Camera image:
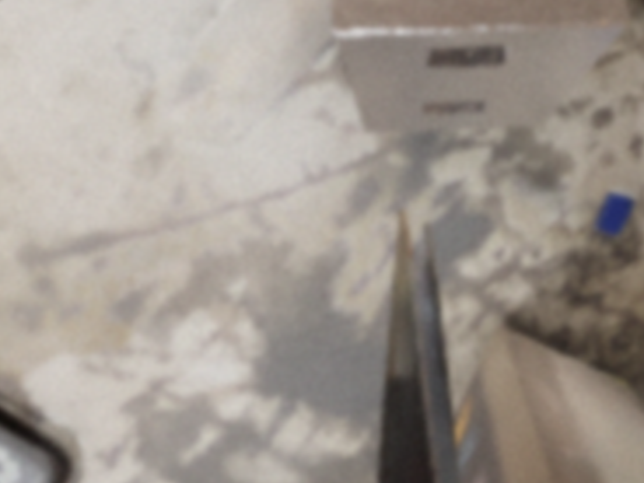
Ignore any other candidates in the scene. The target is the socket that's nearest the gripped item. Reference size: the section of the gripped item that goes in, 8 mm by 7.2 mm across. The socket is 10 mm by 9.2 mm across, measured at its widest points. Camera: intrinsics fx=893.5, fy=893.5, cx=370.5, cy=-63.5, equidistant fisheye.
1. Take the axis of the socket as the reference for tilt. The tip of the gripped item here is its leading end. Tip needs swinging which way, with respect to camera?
Toward the camera.
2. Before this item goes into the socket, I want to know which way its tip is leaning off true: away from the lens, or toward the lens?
Away from the lens
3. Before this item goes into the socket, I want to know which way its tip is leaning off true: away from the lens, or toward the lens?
Away from the lens
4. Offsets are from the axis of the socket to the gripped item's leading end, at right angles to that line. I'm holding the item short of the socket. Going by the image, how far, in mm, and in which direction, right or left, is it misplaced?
6.6 mm, left
